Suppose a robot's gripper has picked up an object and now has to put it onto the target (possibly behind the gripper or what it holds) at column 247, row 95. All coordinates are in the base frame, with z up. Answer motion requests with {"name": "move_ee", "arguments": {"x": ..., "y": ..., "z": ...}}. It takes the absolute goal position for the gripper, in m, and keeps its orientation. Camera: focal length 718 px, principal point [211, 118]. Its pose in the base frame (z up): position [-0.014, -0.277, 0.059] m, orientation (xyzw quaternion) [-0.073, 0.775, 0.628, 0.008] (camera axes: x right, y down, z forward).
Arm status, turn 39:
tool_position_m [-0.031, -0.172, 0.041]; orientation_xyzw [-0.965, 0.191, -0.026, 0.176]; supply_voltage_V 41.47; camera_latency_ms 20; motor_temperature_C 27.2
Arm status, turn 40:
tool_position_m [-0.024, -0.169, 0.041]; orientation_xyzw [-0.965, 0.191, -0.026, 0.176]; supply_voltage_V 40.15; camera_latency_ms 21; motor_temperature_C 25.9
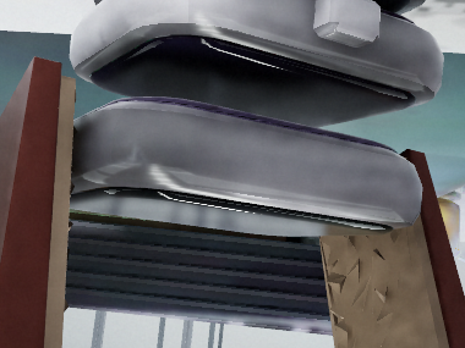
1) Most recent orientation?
[-0.965, 0.191, -0.026, 0.176]
